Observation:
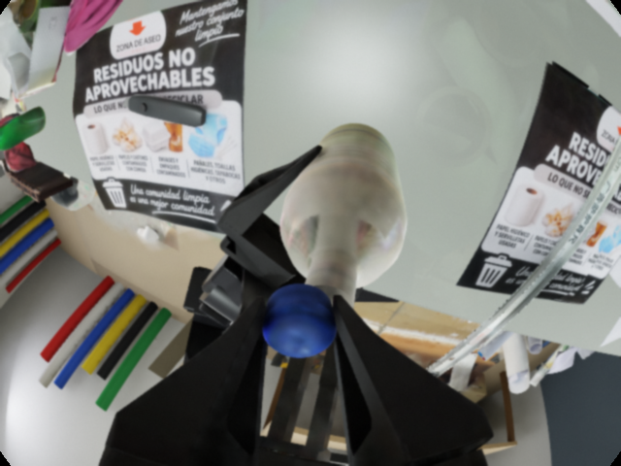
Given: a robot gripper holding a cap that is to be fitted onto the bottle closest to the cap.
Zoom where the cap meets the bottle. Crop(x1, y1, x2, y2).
crop(190, 210, 360, 380)
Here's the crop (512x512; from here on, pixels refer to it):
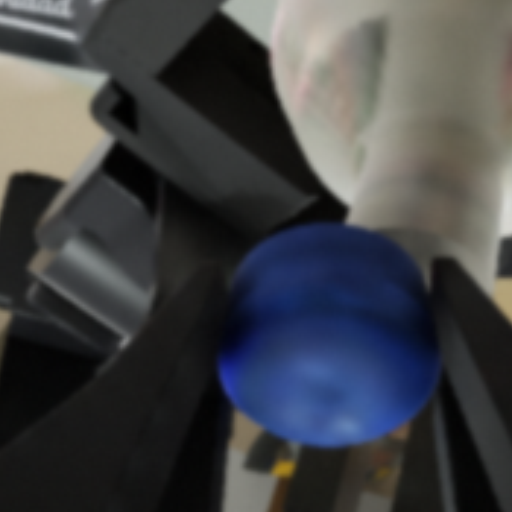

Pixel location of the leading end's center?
(329, 308)

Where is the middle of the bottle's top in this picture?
(411, 282)

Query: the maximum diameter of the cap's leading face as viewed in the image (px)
200 px

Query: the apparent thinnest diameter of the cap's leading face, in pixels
159 px

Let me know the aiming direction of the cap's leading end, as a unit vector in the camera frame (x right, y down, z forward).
[-0.04, -0.33, 0.94]

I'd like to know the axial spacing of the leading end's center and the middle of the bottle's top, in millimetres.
9 mm

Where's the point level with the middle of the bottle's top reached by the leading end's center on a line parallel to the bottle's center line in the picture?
(343, 260)

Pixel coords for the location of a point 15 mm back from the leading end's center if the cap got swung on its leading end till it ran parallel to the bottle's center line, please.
(301, 397)

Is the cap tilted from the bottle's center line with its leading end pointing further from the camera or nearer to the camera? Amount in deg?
Further, 20 deg

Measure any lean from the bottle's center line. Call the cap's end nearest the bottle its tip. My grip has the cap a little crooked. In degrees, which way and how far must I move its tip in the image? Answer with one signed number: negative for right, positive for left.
-11°

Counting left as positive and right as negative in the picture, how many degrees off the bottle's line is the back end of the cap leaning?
-11°

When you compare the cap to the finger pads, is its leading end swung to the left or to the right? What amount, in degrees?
0 deg
